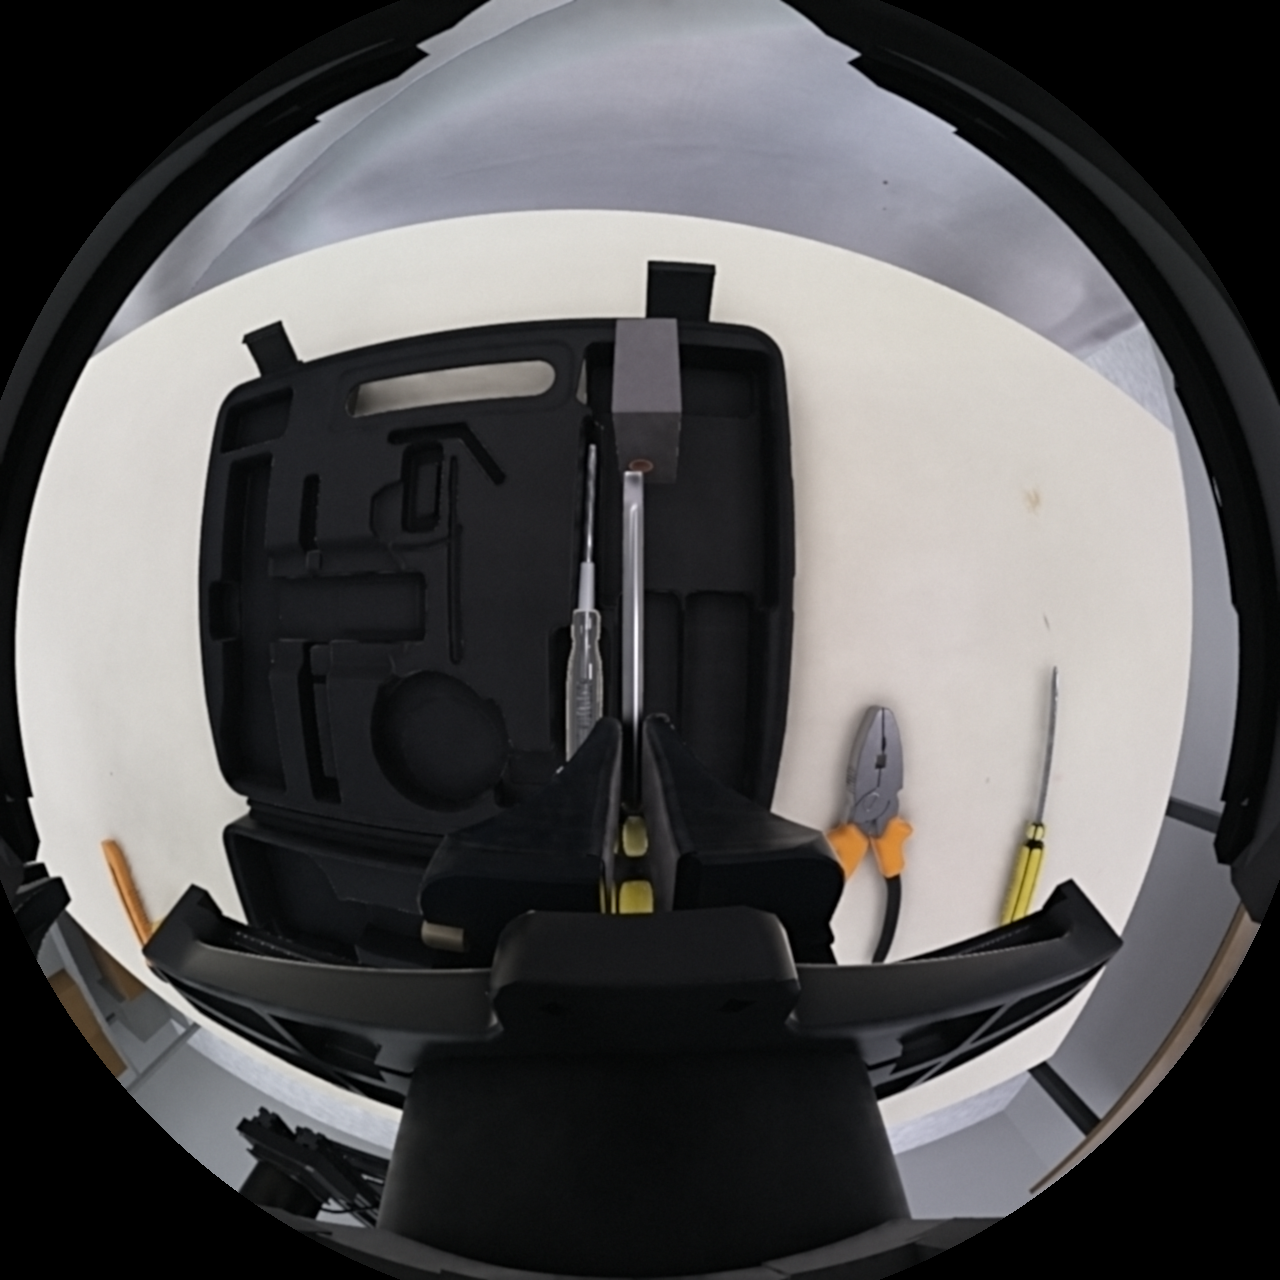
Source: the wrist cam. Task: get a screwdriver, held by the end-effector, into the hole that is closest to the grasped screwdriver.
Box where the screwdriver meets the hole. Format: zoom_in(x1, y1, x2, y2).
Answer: zoom_in(550, 420, 740, 610)
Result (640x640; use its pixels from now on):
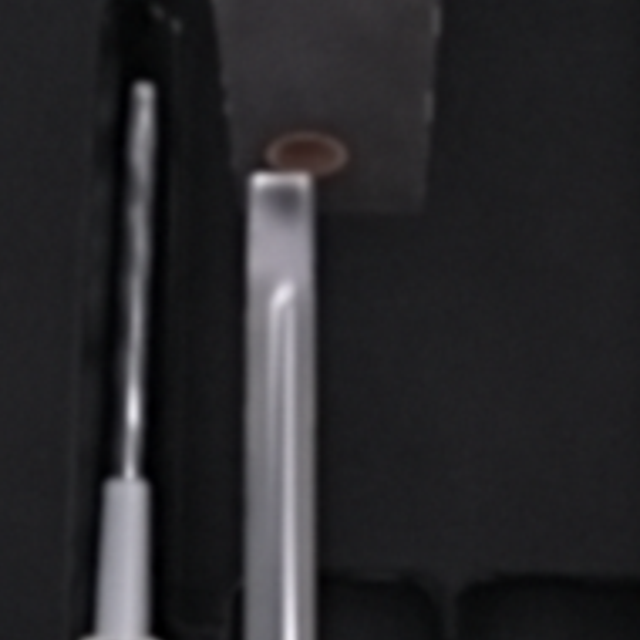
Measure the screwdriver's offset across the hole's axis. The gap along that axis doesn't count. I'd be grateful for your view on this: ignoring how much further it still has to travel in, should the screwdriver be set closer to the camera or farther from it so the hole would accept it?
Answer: farther
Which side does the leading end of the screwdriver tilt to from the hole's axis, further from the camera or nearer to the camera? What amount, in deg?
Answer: nearer, 10 degrees
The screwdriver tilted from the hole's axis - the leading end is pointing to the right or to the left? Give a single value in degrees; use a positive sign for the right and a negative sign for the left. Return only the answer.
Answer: 0
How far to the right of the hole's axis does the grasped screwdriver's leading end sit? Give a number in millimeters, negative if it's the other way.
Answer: -2.1
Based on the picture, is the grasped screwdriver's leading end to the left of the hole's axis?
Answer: yes
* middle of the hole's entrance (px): (306, 155)
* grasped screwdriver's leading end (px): (281, 178)
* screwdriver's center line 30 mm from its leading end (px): (279, 541)
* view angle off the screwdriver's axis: 68 degrees
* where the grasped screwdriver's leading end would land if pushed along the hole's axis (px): (281, 132)
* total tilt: 10 degrees
